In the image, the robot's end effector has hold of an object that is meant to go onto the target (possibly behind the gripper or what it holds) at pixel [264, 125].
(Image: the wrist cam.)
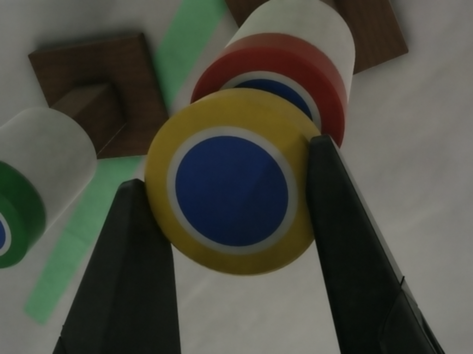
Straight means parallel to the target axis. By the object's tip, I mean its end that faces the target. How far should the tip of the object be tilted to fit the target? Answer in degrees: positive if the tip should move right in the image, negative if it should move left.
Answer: -6.9°
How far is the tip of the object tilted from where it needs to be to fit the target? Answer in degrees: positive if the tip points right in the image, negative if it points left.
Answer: +6.9°
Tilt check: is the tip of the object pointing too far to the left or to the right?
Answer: right
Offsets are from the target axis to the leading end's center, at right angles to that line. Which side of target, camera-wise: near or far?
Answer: Far.
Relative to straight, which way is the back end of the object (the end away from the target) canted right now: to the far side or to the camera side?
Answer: Camera side
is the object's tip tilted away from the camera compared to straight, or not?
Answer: yes
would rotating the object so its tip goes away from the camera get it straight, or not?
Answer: no
